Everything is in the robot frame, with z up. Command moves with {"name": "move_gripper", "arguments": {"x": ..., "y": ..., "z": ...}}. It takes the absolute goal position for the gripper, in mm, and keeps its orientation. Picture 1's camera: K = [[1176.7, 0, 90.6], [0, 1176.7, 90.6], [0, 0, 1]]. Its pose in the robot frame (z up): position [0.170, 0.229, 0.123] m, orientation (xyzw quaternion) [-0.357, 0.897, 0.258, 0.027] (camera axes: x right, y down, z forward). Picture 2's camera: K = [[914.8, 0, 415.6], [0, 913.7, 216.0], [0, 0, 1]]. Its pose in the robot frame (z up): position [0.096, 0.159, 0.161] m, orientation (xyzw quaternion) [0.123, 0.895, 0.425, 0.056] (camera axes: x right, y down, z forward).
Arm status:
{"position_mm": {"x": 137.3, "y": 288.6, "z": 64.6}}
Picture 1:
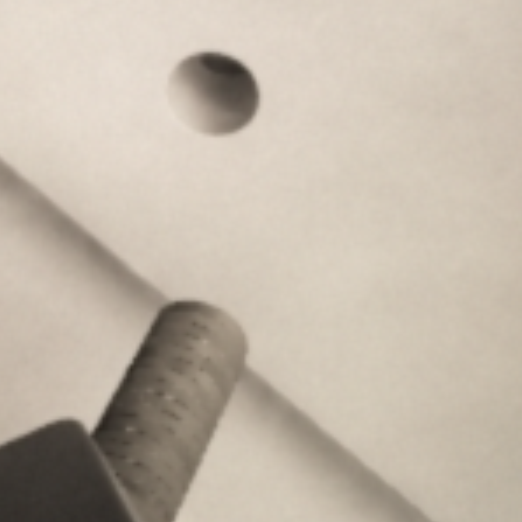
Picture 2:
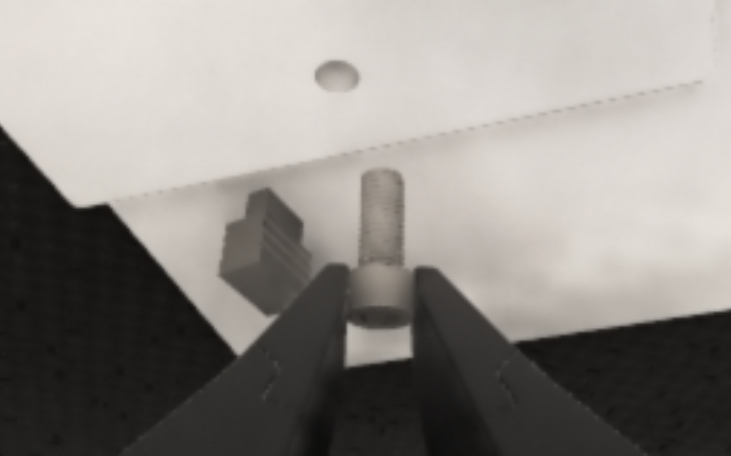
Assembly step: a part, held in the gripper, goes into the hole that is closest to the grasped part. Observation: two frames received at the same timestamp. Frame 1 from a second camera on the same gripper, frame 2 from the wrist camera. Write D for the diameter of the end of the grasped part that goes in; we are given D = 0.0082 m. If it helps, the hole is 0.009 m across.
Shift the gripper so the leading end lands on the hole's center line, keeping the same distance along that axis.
{"name": "move_gripper", "arguments": {"x": 145.9, "y": 283.4, "z": 64.6}}
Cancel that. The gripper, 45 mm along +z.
{"name": "move_gripper", "arguments": {"x": 137.3, "y": 288.6, "z": 109.6}}
